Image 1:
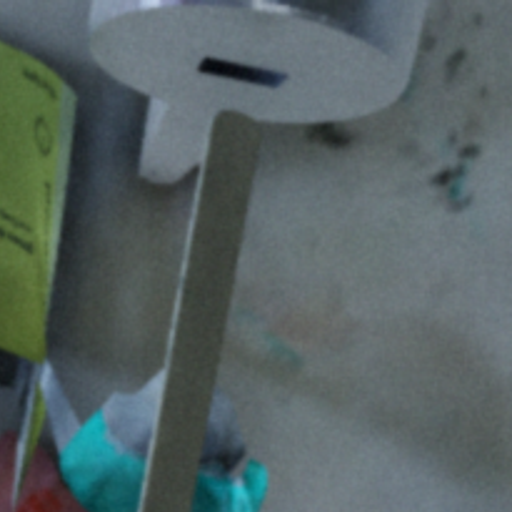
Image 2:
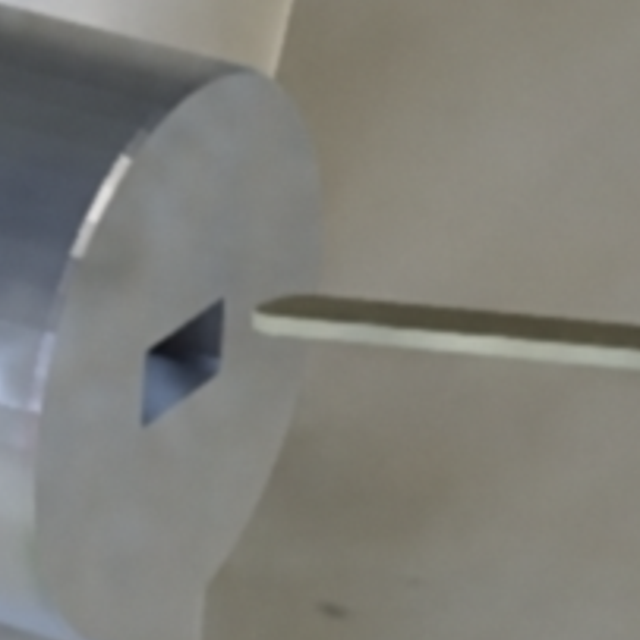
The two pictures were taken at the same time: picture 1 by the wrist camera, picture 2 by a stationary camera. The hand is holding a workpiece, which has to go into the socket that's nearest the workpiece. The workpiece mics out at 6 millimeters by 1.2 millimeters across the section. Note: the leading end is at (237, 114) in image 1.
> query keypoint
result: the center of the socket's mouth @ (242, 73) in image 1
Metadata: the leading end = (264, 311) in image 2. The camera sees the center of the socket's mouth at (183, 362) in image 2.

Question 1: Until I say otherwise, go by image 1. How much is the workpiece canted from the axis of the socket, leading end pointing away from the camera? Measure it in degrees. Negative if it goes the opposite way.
10.4
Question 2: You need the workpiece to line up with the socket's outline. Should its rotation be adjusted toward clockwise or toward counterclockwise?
It should be adjusted toward counterclockwise.
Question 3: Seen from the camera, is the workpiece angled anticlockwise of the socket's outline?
No
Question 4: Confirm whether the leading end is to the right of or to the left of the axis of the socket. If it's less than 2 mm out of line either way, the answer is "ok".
ok
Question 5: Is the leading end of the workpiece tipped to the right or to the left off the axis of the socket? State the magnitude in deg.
left, 0.6°
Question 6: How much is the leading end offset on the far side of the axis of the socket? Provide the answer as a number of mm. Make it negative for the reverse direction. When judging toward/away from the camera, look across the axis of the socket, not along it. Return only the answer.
-5.1
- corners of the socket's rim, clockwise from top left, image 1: (205, 56), (290, 75), (277, 88), (196, 71)
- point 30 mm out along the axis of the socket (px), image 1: (190, 343)
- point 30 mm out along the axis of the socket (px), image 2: (631, 487)
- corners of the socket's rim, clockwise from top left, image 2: (144, 352), (224, 295), (220, 372), (140, 430)
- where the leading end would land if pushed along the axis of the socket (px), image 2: (182, 289)
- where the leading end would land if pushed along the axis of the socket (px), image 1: (248, 57)
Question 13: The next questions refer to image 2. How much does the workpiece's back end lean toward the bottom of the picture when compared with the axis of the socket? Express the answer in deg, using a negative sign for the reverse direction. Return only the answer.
-8.5
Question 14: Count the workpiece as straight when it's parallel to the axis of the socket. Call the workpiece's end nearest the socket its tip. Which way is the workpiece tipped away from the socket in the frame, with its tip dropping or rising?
dropping
